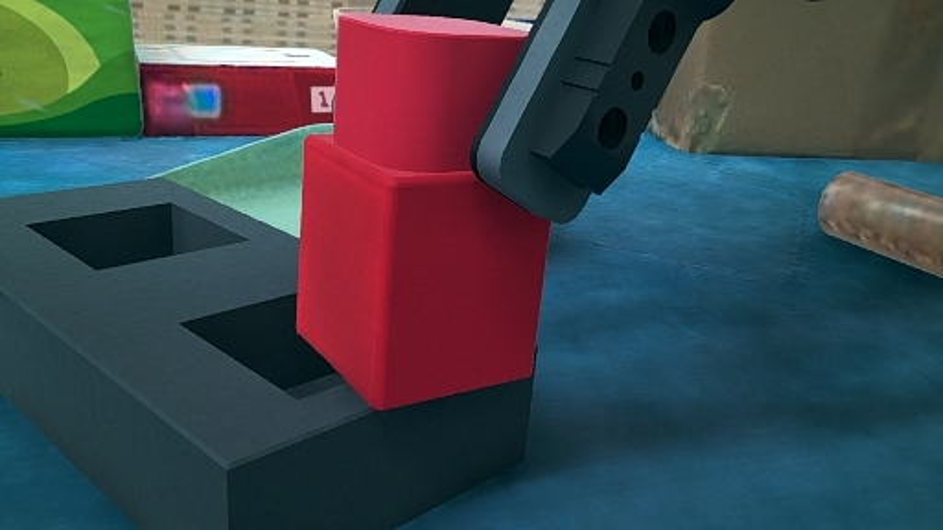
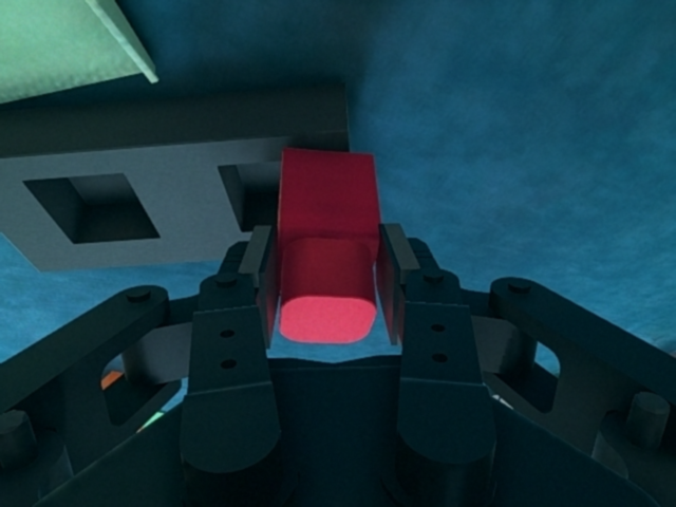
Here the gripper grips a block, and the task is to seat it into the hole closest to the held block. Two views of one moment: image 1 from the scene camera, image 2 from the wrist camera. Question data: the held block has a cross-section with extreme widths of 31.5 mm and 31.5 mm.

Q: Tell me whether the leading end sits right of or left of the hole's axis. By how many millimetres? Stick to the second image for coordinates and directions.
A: Right, 17 mm
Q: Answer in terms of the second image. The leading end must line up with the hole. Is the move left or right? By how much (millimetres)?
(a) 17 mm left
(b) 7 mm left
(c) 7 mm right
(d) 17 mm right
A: a
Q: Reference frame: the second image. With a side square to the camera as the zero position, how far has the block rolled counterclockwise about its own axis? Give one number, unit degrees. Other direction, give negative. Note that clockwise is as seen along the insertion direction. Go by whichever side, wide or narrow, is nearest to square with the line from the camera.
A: -8
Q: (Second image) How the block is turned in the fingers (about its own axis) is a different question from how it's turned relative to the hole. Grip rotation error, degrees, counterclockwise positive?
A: -8°
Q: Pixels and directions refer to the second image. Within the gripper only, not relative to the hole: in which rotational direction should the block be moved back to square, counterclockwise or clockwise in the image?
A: Counterclockwise
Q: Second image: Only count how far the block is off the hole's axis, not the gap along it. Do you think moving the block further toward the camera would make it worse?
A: Yes
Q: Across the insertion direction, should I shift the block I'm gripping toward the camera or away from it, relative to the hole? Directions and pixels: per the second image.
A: I should shift it away from the camera.
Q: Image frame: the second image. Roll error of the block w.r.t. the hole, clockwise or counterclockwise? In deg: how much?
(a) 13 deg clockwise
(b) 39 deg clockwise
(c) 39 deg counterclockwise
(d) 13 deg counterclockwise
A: a
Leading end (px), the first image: (412, 354)
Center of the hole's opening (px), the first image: (320, 332)
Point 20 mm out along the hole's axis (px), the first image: (323, 230)
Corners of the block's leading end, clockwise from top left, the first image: (295, 334), (440, 310), (534, 376), (375, 412)
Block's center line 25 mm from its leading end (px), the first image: (422, 222)
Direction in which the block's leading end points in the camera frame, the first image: [-0.09, 0.94, 0.33]
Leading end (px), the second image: (323, 182)
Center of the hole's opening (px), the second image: (278, 198)
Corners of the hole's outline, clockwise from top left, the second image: (216, 165), (322, 157), (332, 226), (241, 232)
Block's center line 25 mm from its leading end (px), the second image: (325, 235)
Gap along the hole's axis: 0 mm
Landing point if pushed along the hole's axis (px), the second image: (323, 182)
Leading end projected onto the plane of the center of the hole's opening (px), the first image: (412, 356)
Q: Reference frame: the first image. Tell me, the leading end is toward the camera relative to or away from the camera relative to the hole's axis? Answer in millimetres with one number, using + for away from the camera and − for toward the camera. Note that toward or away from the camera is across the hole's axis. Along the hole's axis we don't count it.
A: -9
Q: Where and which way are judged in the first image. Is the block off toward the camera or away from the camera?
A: toward the camera
